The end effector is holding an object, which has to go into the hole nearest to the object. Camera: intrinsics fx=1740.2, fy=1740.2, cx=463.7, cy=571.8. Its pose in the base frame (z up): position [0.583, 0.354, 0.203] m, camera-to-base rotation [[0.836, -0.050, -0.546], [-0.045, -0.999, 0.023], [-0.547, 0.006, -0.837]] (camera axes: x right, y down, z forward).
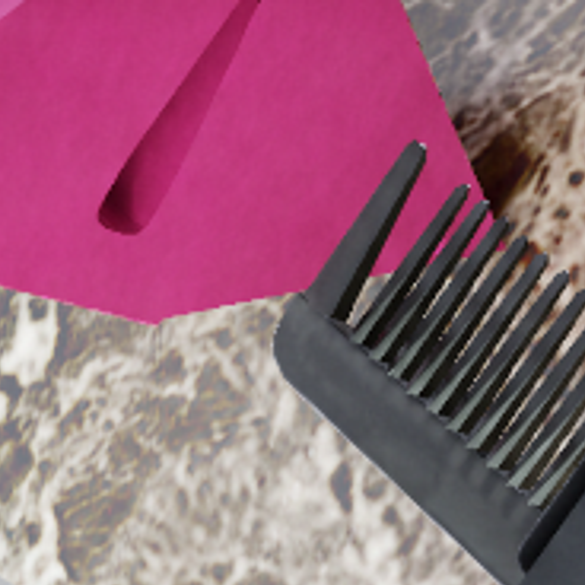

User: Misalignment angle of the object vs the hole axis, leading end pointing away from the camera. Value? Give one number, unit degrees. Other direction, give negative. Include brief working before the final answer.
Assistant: If it were straight, the object would be seen about 55° from end-on
It's seen about 56° from end-on
Its back end leans 56 - 55 = 1° away from the camera, so its leading end points toward the camera
Final answer: -1
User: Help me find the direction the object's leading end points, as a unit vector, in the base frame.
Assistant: [-0.75, 0.66, 0.01]
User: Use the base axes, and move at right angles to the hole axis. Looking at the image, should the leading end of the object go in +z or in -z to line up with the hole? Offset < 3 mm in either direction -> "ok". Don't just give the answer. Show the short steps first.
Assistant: Move down in the image ≈ -0.2 mm, along [-0.63, -0.73, 0.28]
Move away from the camera ≈ 4.5 mm, along [-0.18, -0.21, -0.96]
z: -0.2 × 0.28 + 4.5 × -0.96 = -4.4 mm
Final answer: -z
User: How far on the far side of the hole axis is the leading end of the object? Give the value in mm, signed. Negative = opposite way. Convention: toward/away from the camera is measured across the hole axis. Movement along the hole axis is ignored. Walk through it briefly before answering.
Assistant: Leading end at (340, 248), hole at (184, 113)
Gap along the axis ≈ 28.9 mm
Pushed straight in, it lands at (159, 94)
Its miss has a component of 30.8 px toward the camera
Scale that way ≈ 6.87 px/mm
Offset = 30.8 / 6.87 = 4.5 mm
Final answer: -4.5
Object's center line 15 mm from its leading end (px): (445, 340)
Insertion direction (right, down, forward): [-0.66, -0.62, 0.43]
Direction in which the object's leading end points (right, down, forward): [-0.66, -0.63, 0.41]
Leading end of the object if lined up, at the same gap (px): (362, 264)
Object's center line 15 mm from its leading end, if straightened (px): (445, 338)
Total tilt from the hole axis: 1 degree
